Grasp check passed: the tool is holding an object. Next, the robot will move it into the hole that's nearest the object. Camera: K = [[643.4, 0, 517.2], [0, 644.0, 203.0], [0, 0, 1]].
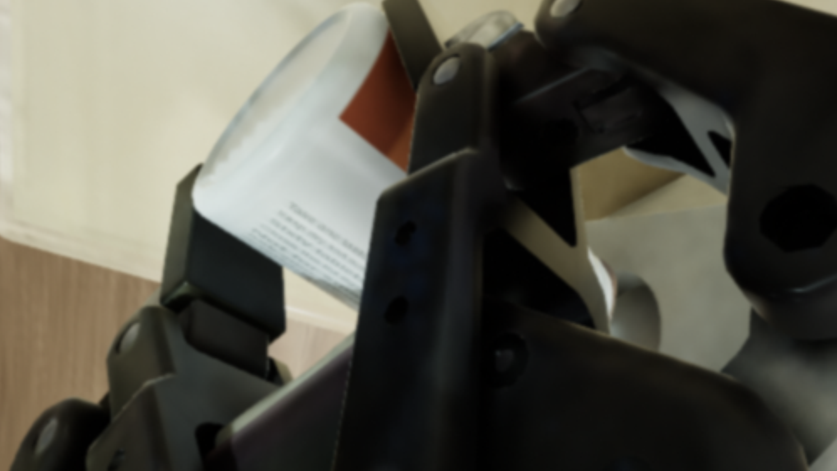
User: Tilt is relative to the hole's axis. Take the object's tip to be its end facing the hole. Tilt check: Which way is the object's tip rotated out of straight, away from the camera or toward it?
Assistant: The tip is rotated 3° away from the camera.

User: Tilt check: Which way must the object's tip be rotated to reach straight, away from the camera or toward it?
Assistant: The tip must be rotated 3° toward the camera.

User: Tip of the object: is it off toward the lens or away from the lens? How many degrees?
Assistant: Away from the lens, 3°

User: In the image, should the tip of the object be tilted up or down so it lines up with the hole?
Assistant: up

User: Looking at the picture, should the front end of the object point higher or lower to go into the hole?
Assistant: higher

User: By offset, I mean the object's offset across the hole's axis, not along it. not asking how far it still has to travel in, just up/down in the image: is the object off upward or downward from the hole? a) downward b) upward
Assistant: b

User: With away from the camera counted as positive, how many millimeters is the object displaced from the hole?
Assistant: -3 mm

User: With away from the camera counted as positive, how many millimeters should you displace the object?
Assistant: 3 mm

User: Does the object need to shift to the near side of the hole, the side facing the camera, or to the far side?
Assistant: far
